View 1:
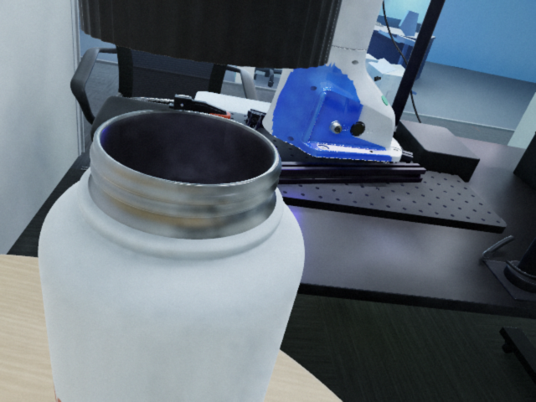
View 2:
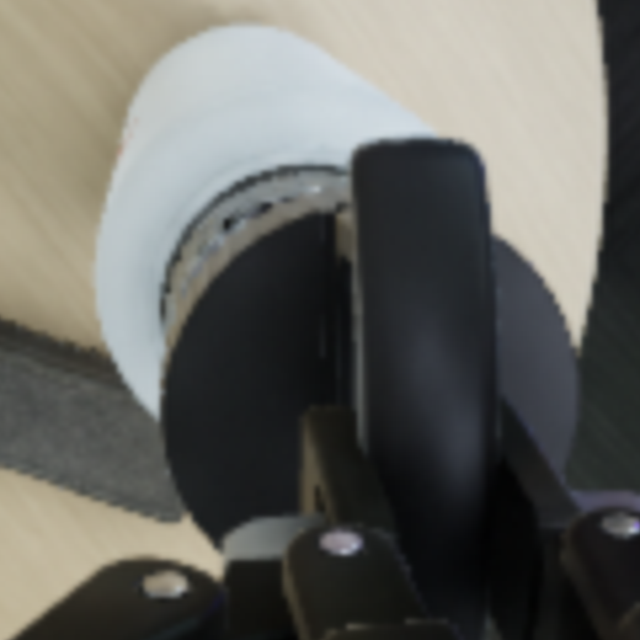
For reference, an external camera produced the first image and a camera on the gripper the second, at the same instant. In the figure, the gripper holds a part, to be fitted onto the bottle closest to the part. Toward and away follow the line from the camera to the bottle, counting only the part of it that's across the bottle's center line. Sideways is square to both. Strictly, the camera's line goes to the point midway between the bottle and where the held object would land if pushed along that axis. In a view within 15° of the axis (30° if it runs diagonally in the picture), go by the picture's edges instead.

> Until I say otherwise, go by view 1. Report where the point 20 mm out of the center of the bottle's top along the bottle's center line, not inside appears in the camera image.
(198, 77)
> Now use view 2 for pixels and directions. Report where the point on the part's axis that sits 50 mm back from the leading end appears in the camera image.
(410, 481)
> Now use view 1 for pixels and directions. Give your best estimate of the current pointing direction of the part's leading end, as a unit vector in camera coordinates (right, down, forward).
[-0.14, 0.88, 0.46]
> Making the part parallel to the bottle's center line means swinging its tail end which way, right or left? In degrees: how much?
right, 2 degrees
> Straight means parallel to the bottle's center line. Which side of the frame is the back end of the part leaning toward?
Left
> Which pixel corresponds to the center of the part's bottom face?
(210, 42)
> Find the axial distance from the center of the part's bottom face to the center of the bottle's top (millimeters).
30 mm
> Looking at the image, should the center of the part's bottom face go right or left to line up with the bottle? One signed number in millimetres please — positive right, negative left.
-2
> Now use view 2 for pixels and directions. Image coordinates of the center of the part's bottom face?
(357, 378)
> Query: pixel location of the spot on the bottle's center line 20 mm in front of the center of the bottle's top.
(327, 364)
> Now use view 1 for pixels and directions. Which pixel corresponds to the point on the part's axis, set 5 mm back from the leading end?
(212, 23)
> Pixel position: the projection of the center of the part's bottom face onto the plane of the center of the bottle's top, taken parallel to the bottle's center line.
(200, 137)
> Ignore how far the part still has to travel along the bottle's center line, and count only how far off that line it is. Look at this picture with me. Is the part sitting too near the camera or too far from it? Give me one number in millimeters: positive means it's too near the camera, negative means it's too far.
-3 mm
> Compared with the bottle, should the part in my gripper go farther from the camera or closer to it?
It should go closer to the camera.
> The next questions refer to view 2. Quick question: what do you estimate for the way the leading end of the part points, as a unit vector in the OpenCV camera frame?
[0.05, -0.23, 0.97]
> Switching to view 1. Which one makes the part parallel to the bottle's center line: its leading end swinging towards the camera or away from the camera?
away
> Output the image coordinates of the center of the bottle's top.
(191, 141)
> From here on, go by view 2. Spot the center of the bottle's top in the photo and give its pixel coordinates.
(315, 330)
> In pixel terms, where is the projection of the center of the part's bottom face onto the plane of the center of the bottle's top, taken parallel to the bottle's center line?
(336, 327)
